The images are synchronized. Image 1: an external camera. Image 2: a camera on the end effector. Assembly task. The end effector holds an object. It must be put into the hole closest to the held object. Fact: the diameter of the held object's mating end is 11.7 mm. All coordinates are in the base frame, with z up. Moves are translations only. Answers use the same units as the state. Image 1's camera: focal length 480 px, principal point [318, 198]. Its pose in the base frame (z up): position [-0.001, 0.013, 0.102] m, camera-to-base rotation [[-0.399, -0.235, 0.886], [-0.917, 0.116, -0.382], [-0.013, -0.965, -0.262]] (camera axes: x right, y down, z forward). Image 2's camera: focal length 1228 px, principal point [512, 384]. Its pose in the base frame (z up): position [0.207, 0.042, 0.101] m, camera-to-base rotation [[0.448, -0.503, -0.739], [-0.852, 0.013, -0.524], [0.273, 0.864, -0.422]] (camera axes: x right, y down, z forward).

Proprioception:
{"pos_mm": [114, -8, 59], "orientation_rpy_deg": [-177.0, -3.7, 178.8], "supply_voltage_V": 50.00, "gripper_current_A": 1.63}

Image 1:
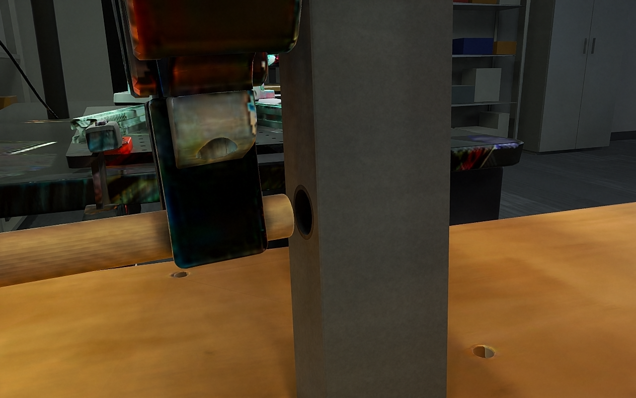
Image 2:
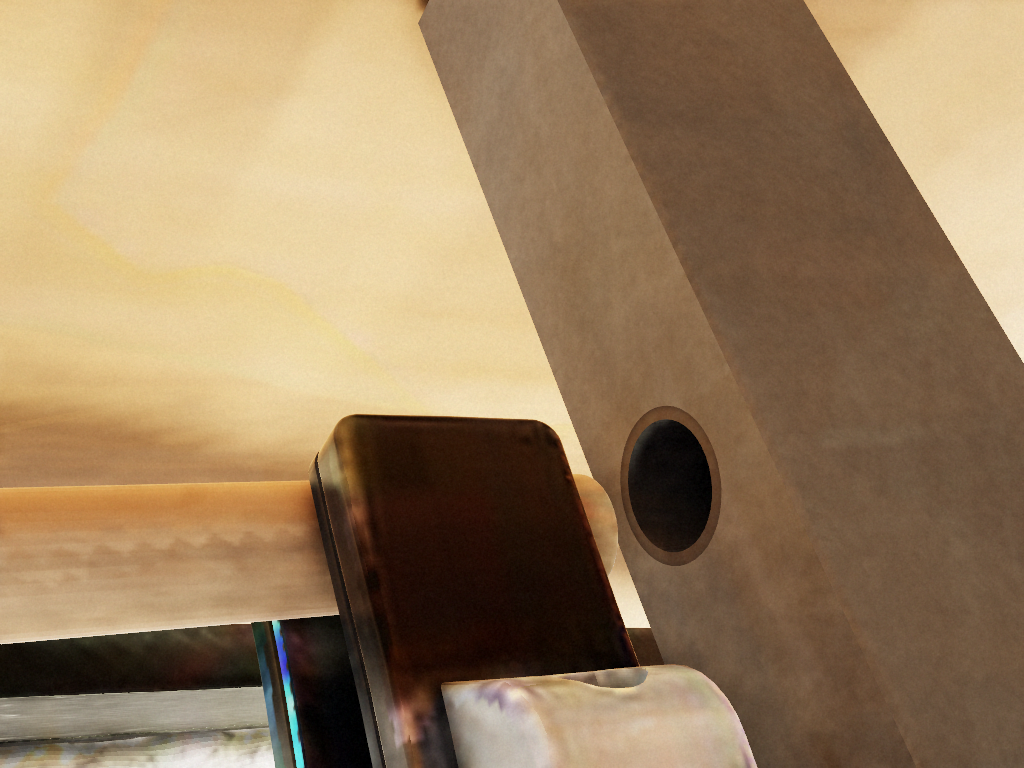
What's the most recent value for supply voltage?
50.00 V
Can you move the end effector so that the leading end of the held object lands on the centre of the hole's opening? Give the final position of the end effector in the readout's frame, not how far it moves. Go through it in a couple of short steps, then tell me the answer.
Now at [114, -8, 59]
Move by [6, -7, -2]
x: 114 + 6 = 120
y: -8 - 7 = -15
z: 59 - 2 = 57
Answer: [120, -15, 57]
